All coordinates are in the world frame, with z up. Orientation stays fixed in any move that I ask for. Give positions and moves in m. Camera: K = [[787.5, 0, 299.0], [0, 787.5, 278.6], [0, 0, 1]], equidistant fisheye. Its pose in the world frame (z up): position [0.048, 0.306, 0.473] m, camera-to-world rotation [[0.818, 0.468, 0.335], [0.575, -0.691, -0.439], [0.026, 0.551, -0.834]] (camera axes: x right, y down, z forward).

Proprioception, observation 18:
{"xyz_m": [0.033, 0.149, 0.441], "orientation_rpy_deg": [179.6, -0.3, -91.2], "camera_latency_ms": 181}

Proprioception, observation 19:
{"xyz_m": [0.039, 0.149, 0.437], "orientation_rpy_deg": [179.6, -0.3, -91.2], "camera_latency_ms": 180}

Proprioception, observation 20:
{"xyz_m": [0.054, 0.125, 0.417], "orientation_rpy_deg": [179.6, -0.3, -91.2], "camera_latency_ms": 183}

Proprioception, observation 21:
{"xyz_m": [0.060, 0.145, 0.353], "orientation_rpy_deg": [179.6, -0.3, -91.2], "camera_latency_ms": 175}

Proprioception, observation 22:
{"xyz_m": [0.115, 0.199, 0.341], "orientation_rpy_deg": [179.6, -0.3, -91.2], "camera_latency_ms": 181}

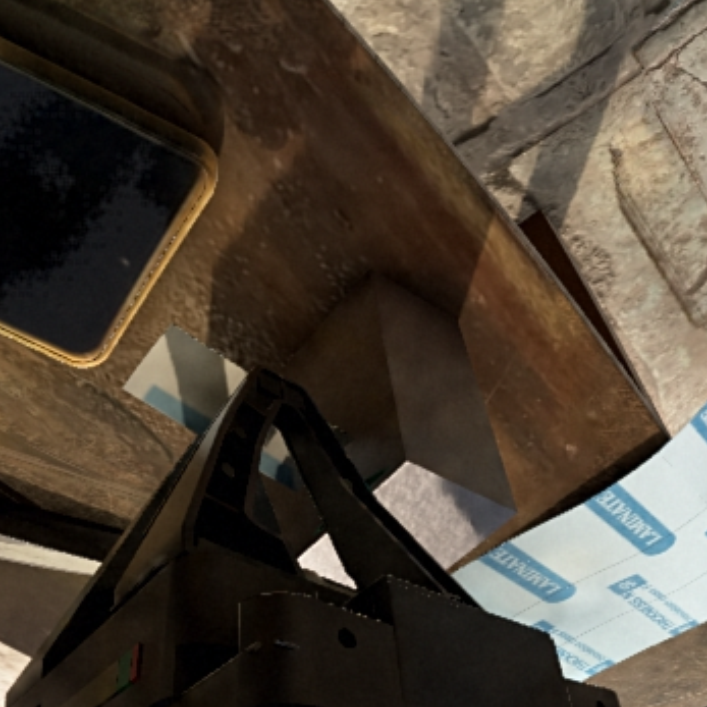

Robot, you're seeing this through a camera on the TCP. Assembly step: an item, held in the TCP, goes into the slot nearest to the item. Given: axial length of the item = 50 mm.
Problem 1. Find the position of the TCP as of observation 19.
[0.039, 0.149, 0.437]

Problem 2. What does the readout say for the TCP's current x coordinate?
0.115
